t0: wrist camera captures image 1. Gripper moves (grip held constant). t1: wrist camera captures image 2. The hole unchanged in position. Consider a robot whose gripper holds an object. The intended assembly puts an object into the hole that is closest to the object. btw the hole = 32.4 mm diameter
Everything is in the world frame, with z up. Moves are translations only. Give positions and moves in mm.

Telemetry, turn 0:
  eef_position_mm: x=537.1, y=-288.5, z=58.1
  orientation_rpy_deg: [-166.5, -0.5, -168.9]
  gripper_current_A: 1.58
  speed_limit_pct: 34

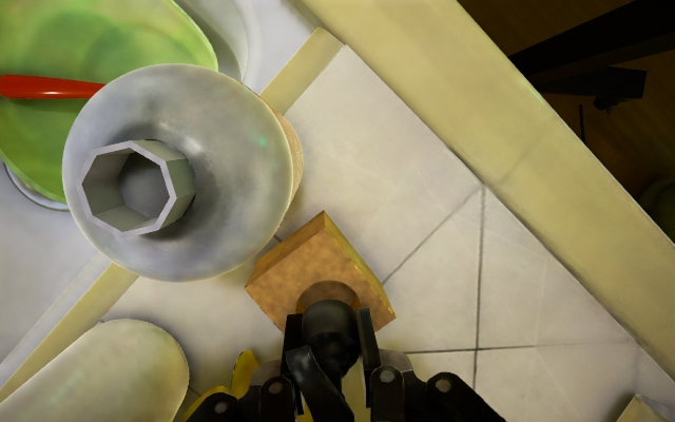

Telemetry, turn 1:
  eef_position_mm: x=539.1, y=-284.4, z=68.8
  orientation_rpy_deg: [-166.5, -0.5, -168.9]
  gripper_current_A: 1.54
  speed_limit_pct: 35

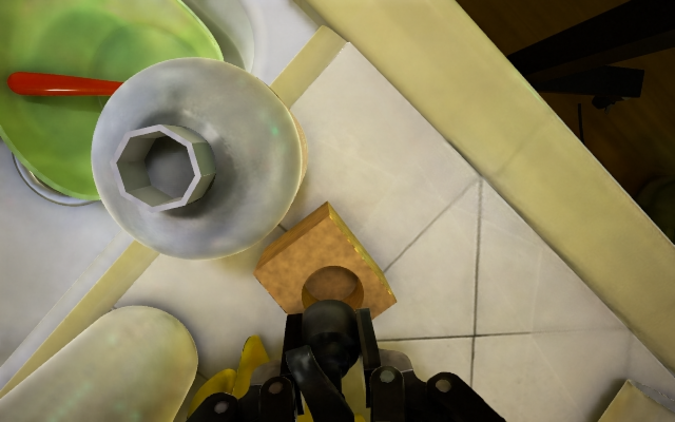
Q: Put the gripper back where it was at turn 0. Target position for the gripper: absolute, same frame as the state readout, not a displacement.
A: x=537.1, y=-288.5, z=58.1
